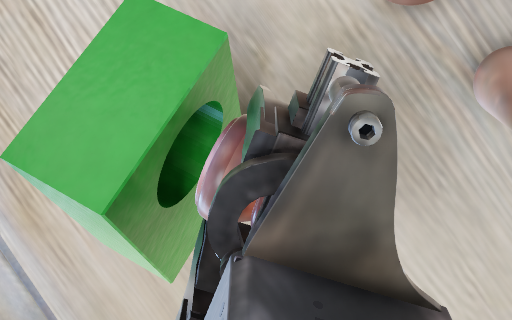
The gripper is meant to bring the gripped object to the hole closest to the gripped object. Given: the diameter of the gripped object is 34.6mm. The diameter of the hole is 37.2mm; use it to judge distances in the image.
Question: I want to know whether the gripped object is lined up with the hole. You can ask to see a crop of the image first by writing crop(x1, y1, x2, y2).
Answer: crop(80, 0, 340, 260)
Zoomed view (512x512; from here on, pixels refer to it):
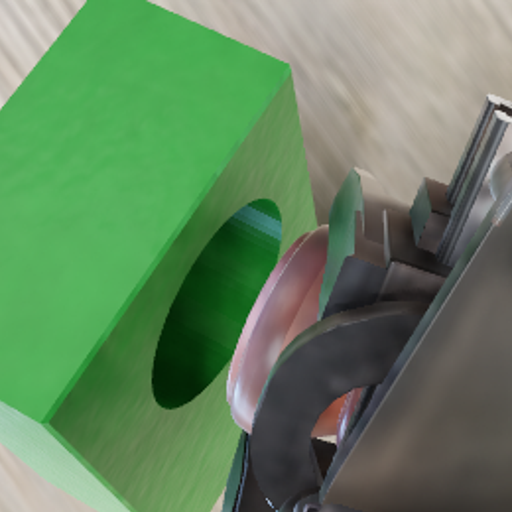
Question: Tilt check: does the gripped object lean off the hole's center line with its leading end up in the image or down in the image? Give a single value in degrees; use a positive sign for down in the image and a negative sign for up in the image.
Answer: 2
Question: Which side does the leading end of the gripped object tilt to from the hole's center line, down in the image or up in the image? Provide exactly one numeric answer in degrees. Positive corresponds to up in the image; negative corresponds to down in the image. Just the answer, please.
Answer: -2
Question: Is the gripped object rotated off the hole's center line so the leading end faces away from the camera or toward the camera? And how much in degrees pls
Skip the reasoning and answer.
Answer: Toward, 4°
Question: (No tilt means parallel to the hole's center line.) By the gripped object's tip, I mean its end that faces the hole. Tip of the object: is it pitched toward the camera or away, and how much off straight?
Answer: Toward, 4°
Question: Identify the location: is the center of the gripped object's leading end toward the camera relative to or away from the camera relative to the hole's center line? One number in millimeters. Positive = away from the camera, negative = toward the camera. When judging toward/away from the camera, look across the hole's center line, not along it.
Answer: -5
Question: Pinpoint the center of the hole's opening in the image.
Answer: [220, 305]
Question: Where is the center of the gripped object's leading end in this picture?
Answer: [272, 318]
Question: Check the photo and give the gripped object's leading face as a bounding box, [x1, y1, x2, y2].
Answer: [224, 230, 316, 405]
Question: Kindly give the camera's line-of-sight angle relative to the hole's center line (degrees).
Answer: 70°
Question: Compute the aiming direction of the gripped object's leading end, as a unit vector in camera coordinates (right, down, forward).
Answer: [-0.89, -0.42, 0.16]
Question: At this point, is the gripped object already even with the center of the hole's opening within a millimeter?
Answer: No
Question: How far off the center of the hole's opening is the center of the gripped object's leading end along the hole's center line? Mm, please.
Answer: 10 mm
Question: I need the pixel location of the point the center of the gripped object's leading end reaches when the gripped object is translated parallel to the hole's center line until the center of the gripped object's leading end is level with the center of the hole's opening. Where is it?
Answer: [216, 289]
